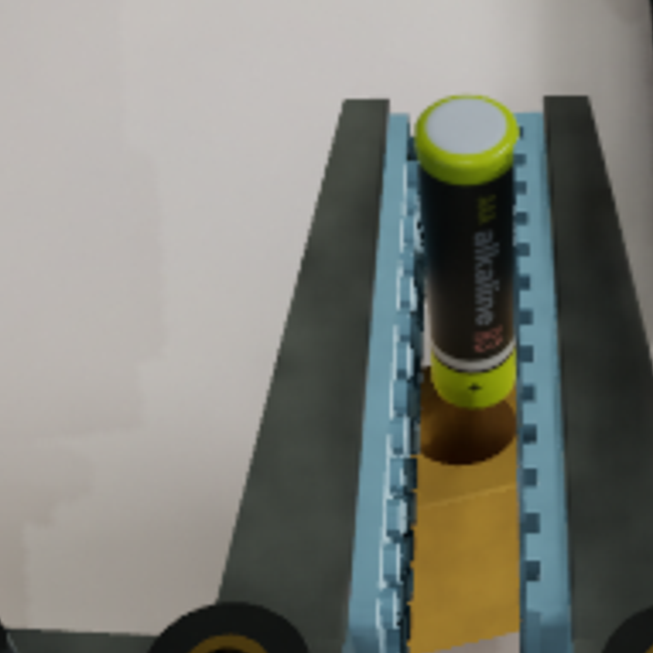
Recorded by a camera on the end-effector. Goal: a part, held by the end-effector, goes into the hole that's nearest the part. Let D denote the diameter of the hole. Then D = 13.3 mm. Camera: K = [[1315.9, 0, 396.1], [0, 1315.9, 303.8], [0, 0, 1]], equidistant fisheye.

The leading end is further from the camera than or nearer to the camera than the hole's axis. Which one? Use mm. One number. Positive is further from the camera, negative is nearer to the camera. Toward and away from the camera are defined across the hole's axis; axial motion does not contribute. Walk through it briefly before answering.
Leading end at (473, 381), hole at (462, 425)
Gap along the axis ≈ 1.0 mm
Pushed straight in, it lands at (474, 387)
Its miss has a component of 37.1 px further from the camera
Scale that way ≈ 5.68 px/mm
Offset = 37.1 / 5.68 = 6.5 mm
So: +6.5

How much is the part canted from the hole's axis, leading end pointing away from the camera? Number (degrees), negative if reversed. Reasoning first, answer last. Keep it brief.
Leading end at (473, 381)
30 mm back along its center line: (469, 221)
If it were straight, that would be at (462, 182)
The difference has a component of 34.0 px nearer to the camera
At about 5.37 px/mm, that's 34.0 / 5.37 = 6.3 mm
Its tail end leans asin(6.3 / 30) = 12° that way, so its leading end points further from the camera
So: +12
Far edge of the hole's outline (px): (460, 387)
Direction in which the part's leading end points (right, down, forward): [0.06, 0.61, 0.79]
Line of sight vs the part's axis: 35°
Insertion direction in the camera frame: [0.08, 0.77, 0.64]
